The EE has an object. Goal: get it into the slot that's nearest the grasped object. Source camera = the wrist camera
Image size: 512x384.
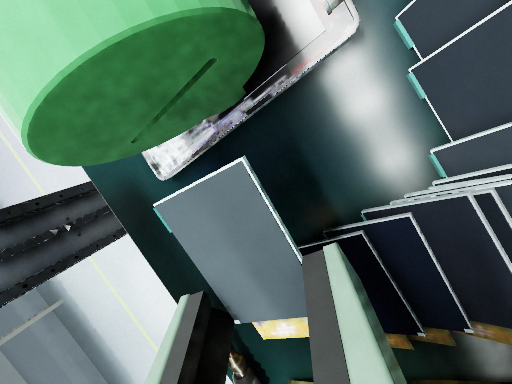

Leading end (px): (190, 183)
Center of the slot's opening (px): (167, 107)
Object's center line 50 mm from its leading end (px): (264, 296)
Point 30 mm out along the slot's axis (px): (217, 187)
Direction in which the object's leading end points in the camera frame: [-0.50, -0.84, -0.21]
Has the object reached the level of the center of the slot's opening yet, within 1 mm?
No
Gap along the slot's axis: 24.2 mm
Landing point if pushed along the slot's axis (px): (148, 119)
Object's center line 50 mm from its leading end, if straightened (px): (267, 304)
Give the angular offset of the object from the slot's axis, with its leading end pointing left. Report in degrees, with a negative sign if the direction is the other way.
0.4
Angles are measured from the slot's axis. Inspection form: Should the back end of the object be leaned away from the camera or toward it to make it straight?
The back end should be leaned 6.3° toward the camera.
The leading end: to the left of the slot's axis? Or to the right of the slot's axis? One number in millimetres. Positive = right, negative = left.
-6.9
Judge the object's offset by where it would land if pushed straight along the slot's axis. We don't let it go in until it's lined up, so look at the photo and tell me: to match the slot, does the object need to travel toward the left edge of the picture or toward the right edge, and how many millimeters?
Toward the right edge, 6.9 mm
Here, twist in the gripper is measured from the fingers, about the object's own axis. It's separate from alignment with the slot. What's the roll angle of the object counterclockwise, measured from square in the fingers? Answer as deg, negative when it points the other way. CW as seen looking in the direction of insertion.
8.3
